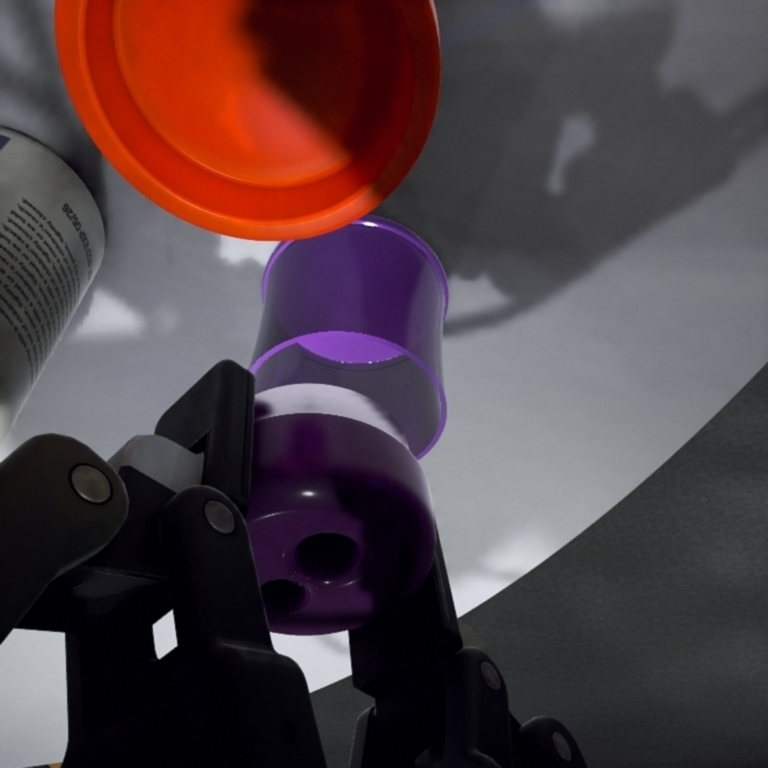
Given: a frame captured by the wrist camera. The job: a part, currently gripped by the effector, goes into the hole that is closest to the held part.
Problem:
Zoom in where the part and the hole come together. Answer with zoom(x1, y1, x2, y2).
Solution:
zoom(170, 290, 570, 690)
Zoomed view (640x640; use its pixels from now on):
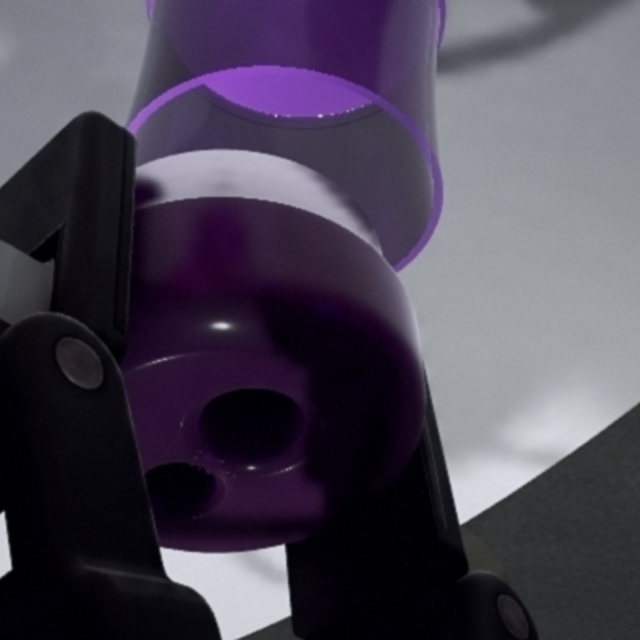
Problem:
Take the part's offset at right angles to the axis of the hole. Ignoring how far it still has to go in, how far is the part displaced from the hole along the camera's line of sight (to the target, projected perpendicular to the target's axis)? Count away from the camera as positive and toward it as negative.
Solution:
+2.4 mm
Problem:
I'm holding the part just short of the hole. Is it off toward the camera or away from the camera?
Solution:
It's off away from the camera.
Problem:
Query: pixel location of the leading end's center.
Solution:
[224, 275]
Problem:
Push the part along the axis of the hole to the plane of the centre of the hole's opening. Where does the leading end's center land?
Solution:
[234, 203]
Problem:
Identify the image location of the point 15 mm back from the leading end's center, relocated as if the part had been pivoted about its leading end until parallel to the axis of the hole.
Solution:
[210, 372]
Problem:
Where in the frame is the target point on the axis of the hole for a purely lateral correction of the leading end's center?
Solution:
[270, 267]
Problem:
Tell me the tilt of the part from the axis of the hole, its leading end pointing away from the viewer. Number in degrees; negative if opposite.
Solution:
5
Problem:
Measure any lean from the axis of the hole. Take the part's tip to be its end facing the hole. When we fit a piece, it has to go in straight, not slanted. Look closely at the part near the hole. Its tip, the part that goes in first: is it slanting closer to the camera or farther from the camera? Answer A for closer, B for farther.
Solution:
B
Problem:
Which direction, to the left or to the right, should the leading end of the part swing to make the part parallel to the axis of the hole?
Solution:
Right
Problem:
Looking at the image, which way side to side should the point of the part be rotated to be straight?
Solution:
Right
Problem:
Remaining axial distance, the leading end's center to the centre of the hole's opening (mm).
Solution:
12.7 mm
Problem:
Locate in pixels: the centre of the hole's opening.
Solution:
[277, 195]
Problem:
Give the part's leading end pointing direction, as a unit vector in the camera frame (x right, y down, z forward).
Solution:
[-0.06, -0.61, 0.79]
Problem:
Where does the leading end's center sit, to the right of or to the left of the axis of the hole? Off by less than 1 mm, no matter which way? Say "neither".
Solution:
Left
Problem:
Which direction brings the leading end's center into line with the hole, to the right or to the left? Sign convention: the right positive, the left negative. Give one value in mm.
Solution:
5.6
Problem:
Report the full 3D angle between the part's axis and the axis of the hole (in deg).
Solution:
7
